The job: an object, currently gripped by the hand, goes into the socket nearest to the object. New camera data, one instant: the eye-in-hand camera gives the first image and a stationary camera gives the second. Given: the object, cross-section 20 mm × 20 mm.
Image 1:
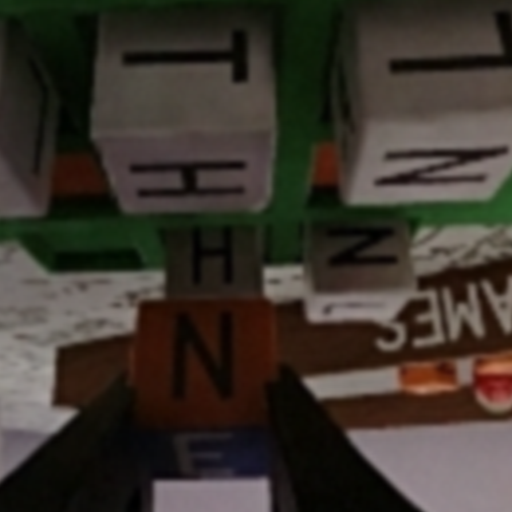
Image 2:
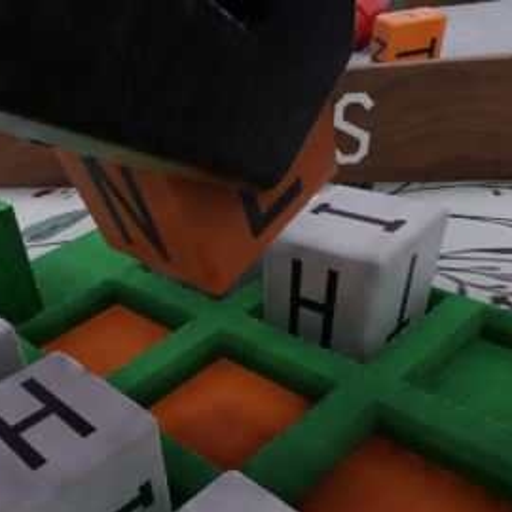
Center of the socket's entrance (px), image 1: (207, 185)
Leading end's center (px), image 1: (207, 332)
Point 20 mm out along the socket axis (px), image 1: (207, 293)
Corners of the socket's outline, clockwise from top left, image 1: (127, 153), (275, 147), (272, 211), (152, 216)
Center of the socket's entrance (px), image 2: (224, 391)
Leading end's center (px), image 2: (217, 215)
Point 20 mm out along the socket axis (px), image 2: (218, 266)
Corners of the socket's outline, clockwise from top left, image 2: (115, 398), (221, 328), (339, 383), (229, 474)
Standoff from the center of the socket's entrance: 26 mm
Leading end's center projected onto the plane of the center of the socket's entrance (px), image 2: (225, 390)
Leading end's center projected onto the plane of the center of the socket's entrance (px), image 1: (207, 186)
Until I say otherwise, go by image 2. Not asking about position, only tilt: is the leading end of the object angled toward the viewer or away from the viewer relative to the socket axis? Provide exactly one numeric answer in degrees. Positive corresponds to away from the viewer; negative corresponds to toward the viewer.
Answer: 13
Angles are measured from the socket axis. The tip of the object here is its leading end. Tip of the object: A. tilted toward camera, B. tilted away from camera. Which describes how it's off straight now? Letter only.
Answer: B
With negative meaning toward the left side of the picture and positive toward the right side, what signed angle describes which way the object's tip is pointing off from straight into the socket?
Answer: +14°
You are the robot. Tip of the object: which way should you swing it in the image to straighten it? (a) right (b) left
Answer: b
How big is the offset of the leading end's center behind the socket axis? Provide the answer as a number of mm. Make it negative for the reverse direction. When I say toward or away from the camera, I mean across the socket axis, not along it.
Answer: 0
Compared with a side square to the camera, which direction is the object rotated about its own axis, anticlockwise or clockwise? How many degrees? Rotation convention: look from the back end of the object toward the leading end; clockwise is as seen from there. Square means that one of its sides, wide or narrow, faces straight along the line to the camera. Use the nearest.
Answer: 35° anticlockwise
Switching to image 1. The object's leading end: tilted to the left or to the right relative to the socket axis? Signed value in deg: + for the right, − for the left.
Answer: 1
